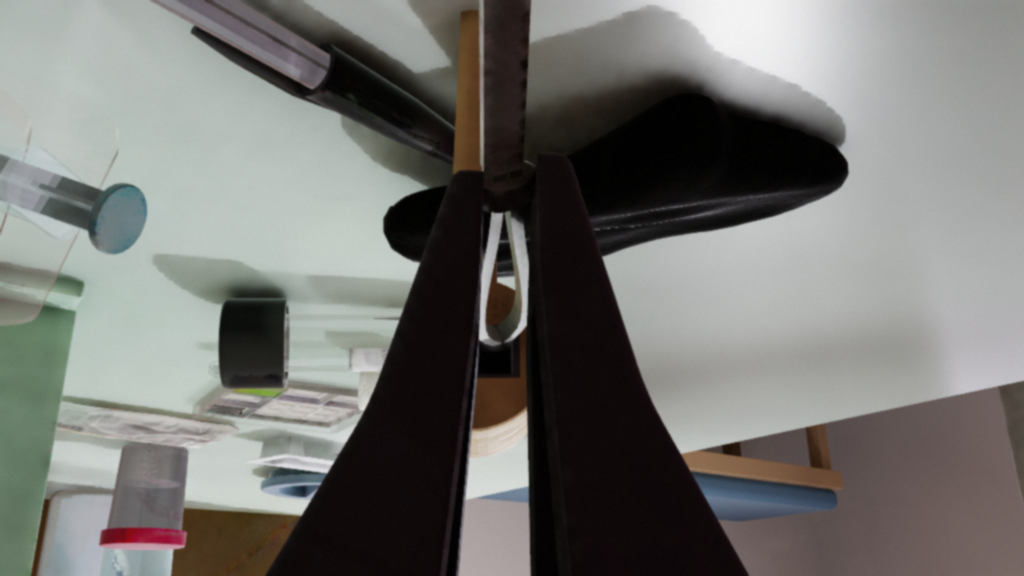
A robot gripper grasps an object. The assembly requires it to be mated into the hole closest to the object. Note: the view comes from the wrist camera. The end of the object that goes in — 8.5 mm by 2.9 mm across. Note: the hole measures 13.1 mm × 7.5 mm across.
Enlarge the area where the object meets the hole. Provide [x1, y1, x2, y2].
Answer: [330, 180, 570, 420]
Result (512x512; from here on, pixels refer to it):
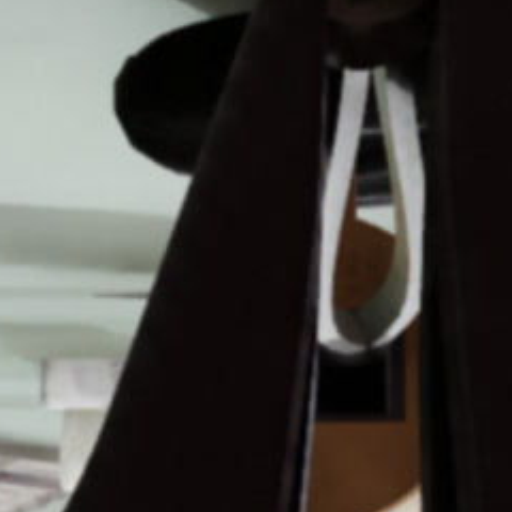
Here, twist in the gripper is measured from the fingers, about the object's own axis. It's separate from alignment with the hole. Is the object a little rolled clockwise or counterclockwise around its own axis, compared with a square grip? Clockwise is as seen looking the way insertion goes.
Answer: Counterclockwise
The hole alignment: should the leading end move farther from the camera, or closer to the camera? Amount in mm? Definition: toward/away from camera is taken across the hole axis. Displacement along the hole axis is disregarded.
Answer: Closer, 0.1 mm
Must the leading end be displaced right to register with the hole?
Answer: No
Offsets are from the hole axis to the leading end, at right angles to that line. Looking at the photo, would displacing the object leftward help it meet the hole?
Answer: Yes
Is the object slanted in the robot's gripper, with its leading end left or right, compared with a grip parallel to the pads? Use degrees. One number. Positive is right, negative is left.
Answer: 1
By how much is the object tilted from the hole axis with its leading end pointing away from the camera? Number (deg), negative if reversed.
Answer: -7
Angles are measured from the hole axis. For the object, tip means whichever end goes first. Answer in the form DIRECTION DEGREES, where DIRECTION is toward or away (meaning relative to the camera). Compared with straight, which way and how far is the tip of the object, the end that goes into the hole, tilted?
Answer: toward 7
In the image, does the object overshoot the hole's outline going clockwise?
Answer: No.
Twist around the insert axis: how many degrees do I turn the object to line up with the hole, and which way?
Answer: 18°, clockwise
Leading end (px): [361, 330]
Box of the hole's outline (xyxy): [214, 318, 390, 414]
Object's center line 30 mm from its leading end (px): [367, 107]
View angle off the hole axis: 17°
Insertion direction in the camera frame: [-0.02, 0.36, 0.93]
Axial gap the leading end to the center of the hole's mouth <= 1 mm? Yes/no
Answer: No
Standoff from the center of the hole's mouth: 7.5 mm
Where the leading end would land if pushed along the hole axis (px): [361, 361]
